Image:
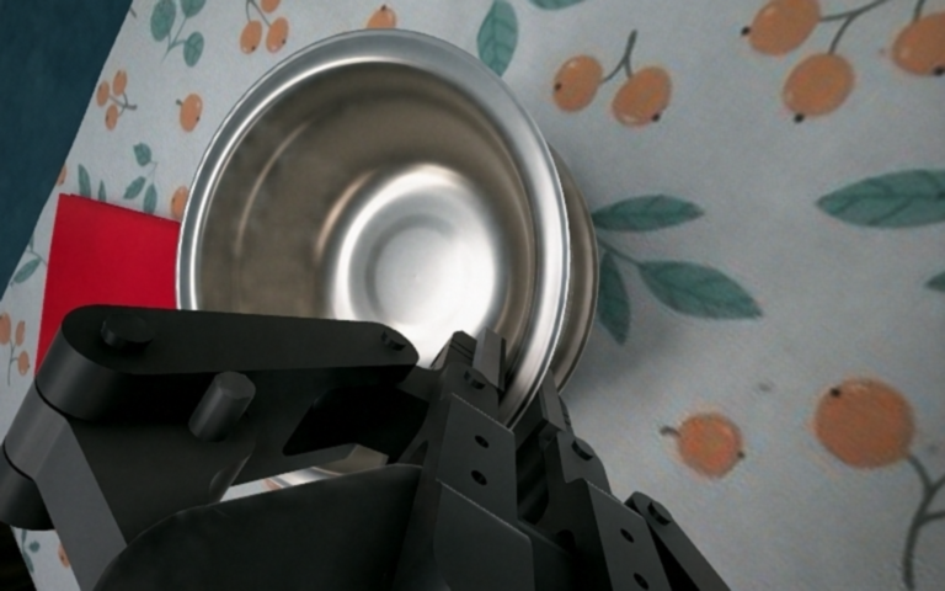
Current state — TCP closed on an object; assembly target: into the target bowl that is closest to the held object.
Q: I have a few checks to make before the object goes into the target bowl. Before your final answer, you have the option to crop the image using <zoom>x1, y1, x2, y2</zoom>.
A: <zoom>160, 0, 670, 510</zoom>
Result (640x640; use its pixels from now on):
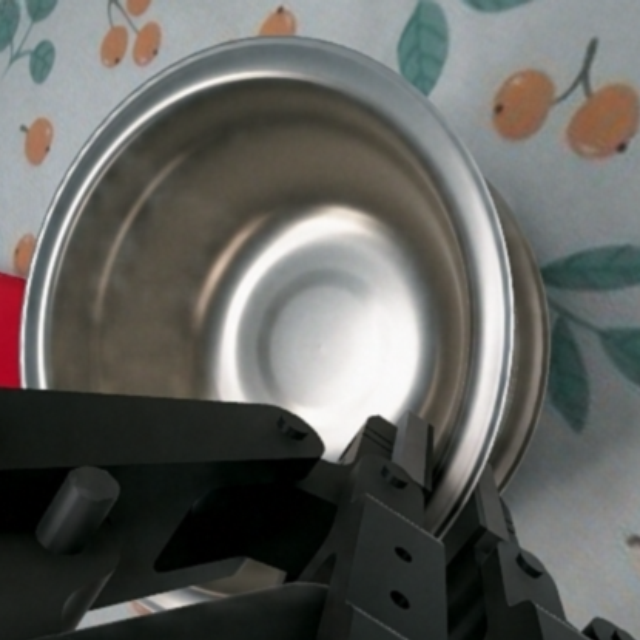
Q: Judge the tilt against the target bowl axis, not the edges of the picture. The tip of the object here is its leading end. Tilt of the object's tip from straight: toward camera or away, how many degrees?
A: Away, 6°
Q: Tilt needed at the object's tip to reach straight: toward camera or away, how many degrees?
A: Toward, 6°
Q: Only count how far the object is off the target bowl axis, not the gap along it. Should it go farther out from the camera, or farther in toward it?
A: Farther out from the camera, 6.3 mm.
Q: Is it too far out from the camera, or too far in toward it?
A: Too far in toward the camera, 6.3 mm.
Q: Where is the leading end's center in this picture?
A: [323, 346]
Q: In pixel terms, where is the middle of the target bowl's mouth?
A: [338, 349]
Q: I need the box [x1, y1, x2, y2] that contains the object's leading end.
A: [222, 221, 442, 473]
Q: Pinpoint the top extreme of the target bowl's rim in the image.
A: [358, 155]
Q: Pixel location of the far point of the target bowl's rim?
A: [199, 335]
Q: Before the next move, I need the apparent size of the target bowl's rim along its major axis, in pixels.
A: 392 px
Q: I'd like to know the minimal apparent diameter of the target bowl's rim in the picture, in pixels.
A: 322 px
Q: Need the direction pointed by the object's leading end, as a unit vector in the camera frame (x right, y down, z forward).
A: [0.42, 0.04, 0.91]
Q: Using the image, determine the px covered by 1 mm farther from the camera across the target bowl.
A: 2.7
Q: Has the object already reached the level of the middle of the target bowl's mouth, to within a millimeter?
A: no
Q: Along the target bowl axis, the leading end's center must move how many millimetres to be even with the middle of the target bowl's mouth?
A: 16.1 mm
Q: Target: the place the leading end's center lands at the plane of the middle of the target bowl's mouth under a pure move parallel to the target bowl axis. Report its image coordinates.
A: [355, 350]
